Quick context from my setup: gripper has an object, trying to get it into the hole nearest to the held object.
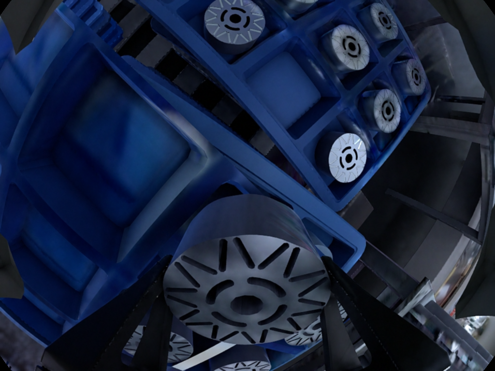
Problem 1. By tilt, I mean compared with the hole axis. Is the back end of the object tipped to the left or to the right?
left

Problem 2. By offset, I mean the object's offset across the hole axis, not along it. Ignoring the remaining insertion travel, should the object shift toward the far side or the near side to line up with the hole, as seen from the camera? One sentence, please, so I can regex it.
It should shift toward the far side.

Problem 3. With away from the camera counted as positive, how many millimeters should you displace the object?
27.4 mm

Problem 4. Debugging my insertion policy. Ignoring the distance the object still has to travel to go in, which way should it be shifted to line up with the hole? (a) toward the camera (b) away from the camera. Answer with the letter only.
b

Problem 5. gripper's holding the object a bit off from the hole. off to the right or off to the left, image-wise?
to the right

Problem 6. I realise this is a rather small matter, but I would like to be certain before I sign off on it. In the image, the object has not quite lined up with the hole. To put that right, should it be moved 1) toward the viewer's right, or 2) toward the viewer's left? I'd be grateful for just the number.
2
